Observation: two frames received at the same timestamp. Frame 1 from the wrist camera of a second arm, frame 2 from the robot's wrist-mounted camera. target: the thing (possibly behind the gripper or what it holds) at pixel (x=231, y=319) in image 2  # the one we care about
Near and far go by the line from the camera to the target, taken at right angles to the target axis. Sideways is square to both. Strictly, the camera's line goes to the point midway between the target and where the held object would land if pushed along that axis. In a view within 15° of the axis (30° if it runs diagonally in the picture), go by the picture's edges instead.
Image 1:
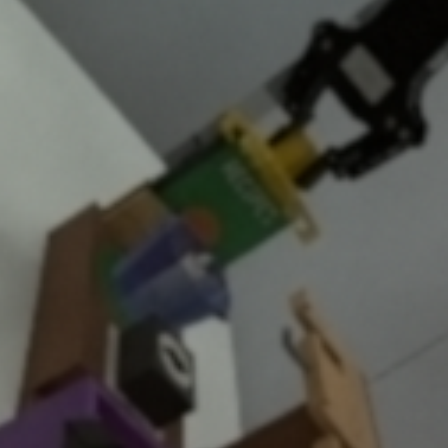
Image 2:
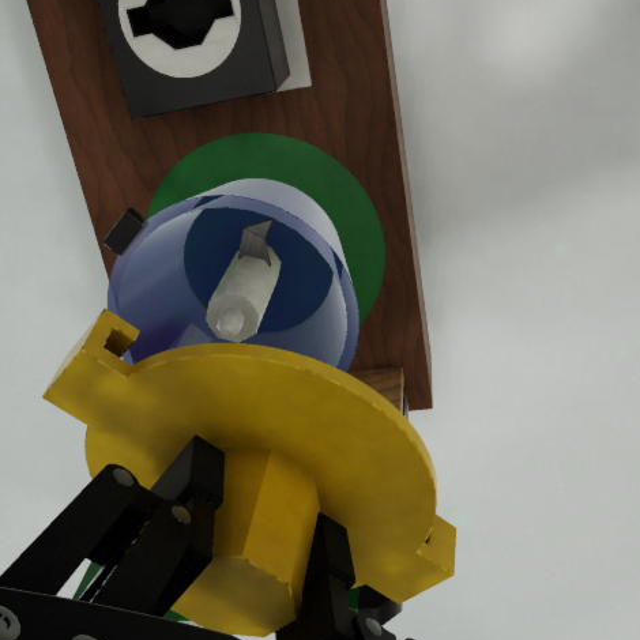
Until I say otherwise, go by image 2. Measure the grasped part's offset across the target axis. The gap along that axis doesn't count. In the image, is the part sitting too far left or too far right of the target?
Right
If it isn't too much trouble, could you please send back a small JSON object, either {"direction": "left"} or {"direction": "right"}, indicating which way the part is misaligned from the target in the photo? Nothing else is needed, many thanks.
{"direction": "right"}
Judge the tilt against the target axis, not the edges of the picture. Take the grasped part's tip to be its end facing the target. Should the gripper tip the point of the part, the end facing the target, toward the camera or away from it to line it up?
Away from it
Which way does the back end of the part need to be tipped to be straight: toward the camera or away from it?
The back end needs to be tipped toward the camera.
